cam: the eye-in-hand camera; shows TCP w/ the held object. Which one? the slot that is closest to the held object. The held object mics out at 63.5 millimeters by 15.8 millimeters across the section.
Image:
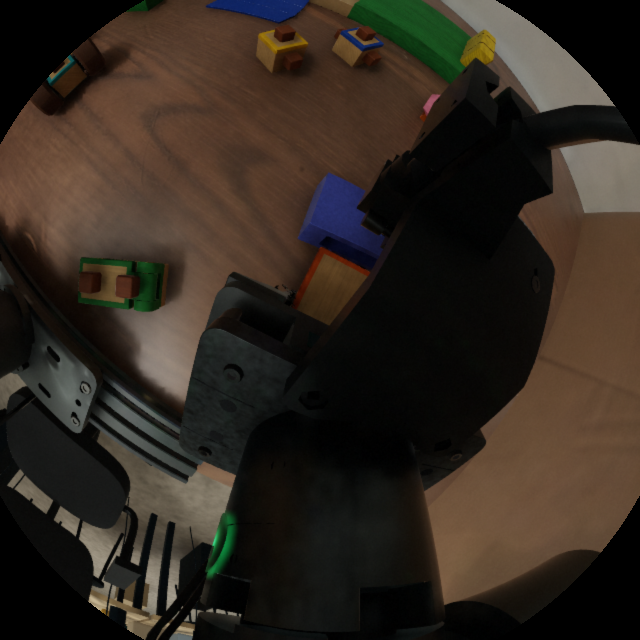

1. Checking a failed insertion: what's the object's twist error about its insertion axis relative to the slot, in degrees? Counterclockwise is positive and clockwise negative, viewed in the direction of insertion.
10°
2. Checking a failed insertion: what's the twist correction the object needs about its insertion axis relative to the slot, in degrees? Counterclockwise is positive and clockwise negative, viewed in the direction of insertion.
-10°
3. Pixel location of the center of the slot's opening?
(363, 258)
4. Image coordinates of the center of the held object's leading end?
(360, 270)
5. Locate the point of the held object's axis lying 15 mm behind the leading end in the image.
(351, 289)
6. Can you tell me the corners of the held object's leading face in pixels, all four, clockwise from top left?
(321, 245), (403, 290), (393, 293), (317, 252)
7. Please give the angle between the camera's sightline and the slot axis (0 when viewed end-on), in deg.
66
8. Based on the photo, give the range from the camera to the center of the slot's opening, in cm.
18.0 cm
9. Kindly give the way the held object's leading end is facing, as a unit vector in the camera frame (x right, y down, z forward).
[0.42, -0.90, 0.11]
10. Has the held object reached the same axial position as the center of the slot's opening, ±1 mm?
no
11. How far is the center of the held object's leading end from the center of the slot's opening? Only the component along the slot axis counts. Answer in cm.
1.1 cm
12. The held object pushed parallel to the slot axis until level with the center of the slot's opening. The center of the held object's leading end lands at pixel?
(363, 257)
